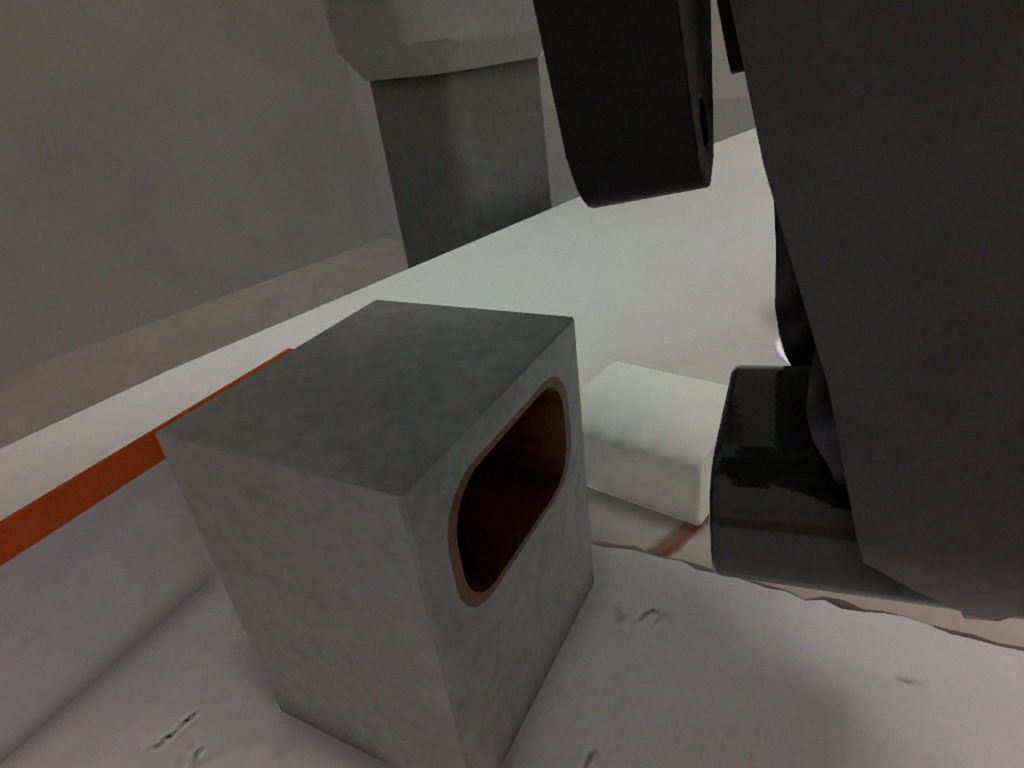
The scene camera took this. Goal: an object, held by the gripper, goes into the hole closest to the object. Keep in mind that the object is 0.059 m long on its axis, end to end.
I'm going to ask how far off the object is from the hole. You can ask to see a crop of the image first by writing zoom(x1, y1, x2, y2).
zoom(270, 138, 900, 768)
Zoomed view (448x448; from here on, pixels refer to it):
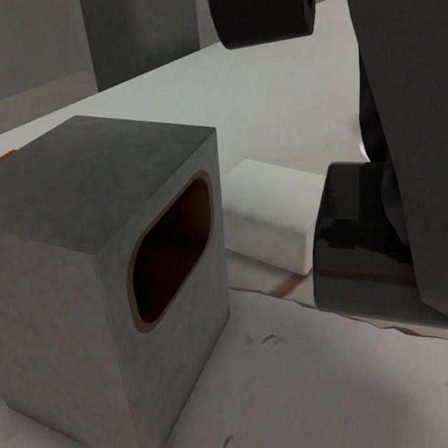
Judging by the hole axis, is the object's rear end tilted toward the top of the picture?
Yes
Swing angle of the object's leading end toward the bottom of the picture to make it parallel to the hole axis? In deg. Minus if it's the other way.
-6
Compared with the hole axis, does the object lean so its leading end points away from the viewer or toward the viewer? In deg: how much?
Toward, 2°
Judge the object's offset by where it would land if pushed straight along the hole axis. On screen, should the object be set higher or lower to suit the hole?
lower
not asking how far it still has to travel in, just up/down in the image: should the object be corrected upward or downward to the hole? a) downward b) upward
a
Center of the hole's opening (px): (177, 245)
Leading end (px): (322, 229)
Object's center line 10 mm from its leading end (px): (374, 233)
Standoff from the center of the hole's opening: 32.4 mm
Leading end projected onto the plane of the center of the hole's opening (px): (185, 205)
